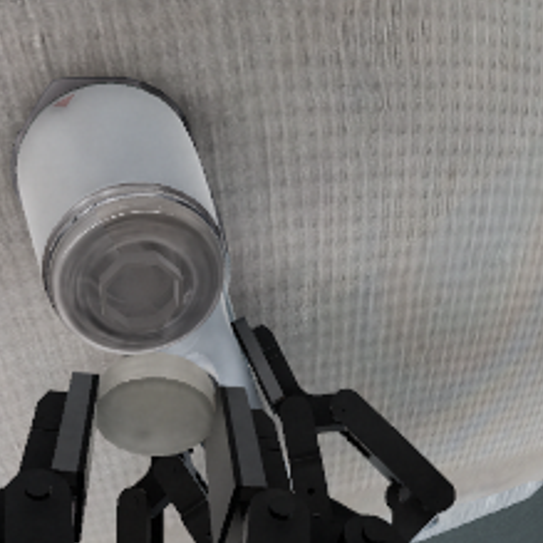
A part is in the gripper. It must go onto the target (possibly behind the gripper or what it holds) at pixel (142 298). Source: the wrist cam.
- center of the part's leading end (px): (155, 395)
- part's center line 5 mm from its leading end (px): (154, 410)
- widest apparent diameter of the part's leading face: 118 px
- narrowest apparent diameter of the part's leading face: 81 px
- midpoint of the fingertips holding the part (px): (154, 424)
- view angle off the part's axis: 47 degrees
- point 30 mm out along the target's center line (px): (160, 364)
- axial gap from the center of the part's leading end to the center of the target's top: 29 mm
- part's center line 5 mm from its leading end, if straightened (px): (158, 409)
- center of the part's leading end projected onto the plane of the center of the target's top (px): (140, 330)
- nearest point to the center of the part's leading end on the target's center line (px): (159, 360)

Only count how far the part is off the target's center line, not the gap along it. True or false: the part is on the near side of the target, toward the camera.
False

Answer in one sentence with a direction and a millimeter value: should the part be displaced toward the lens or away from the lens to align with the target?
It should be displaced 11 mm toward the lens.

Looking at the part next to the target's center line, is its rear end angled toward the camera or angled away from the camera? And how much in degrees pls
away, 3 degrees

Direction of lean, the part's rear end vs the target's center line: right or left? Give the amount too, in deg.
left, 10 degrees

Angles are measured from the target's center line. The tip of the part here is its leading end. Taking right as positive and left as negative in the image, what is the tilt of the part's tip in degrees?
10°
